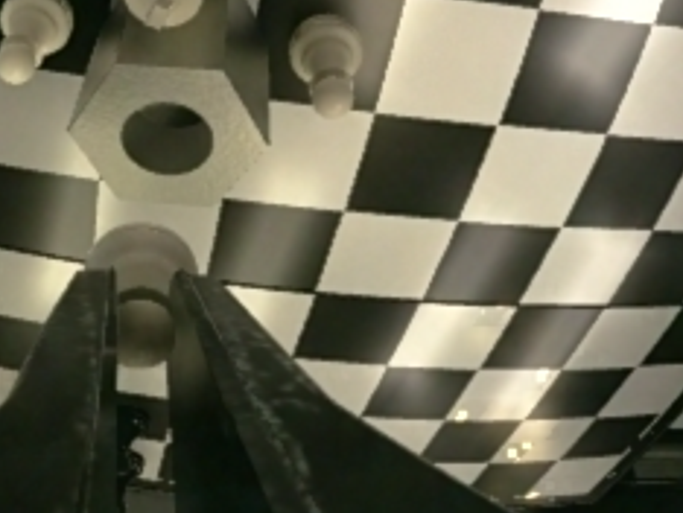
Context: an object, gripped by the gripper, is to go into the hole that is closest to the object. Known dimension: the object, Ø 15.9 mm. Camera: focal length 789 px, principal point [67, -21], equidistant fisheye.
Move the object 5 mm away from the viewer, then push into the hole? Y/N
No. Swing the object's tail end 3.7 degrees to the left and 27.8 degrees away from the viewer, pivoting on its leading end. Then make that move, and guide it straight in.
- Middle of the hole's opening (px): [167, 140]
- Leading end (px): [140, 273]
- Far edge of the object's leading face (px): [133, 323]
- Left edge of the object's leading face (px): [84, 265]
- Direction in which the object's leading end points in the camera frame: [0.09, 0.00, 1.00]
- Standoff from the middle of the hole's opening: 37 mm
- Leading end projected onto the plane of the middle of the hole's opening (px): [167, 118]
